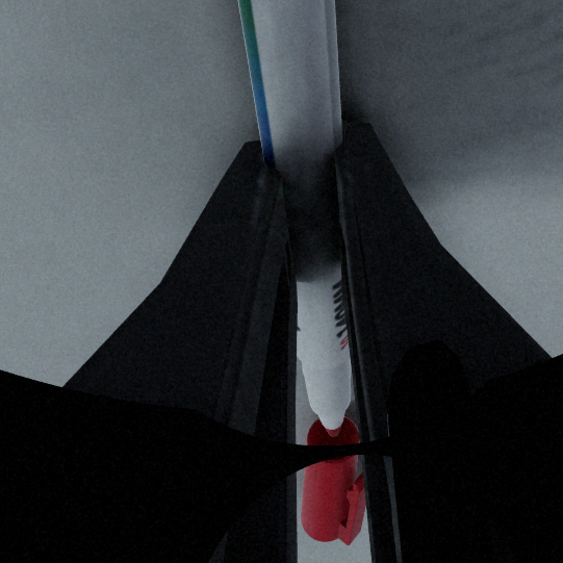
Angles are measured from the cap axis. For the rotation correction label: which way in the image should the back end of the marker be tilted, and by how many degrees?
Right, 5°

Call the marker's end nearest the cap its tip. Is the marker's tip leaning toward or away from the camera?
It's leaning away from the camera.

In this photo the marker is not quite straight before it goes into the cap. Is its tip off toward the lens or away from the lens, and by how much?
Away from the lens, 2°
